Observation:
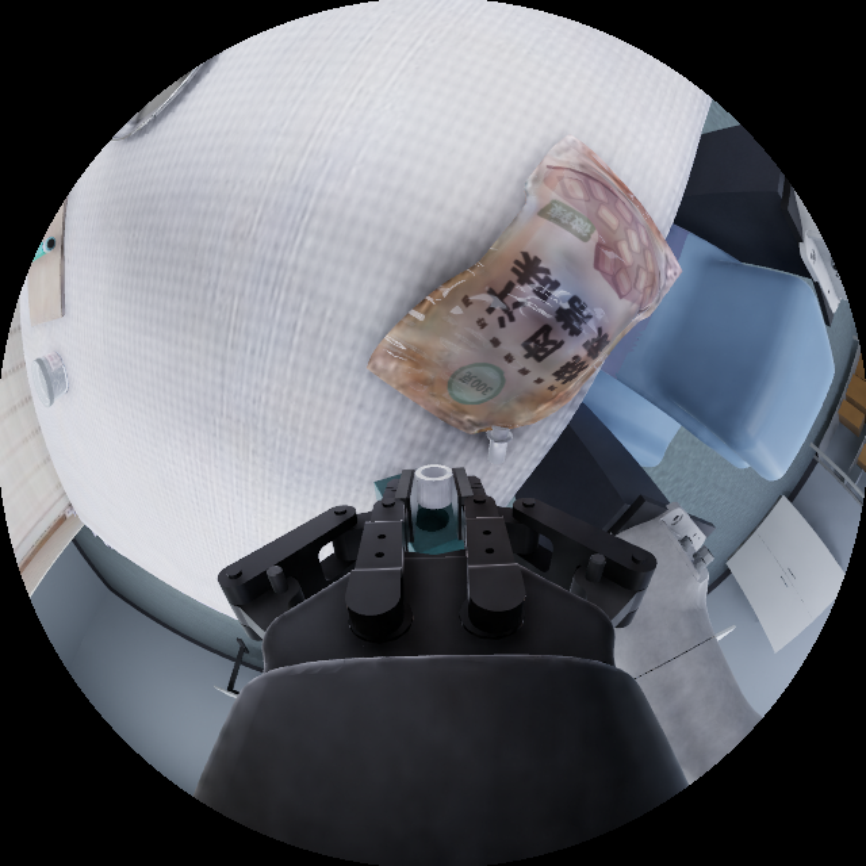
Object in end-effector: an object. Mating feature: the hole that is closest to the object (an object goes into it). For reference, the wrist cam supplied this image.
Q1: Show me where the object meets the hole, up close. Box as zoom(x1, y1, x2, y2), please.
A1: zoom(350, 400, 490, 540)
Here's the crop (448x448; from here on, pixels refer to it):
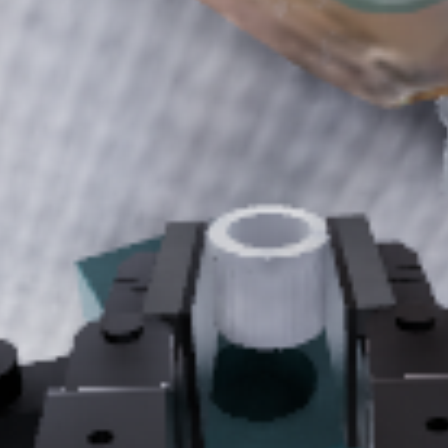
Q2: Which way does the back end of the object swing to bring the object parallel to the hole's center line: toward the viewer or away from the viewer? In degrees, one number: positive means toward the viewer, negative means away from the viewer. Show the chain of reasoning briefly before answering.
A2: Leading end at x=270, y=321
10 mm back along its center line: x=269, y=267
If it were straight, that would be at x=270, y=275
The difference has a component of 9.4 px away from the viewer
At about 4.07 px/mm, that's 9.4 / 4.07 = 2.3 mm
Its back end leans asin(2.3 / 10) = 13° that way, so its leading end points toward the viewer
Answer: 13
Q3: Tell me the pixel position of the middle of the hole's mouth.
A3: x=260, y=377
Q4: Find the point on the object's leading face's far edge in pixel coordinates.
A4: x=270, y=294
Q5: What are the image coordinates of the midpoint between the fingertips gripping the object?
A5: x=270, y=290
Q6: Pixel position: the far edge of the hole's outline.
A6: x=260, y=338
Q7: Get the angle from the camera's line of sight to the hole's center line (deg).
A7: 43°
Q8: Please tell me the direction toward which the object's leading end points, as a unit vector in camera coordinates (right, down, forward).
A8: [0.01, 0.96, 0.29]
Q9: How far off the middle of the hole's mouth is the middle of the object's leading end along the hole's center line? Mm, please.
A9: 14.2 mm
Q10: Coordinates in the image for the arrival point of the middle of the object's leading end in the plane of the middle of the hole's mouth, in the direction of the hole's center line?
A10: x=269, y=380
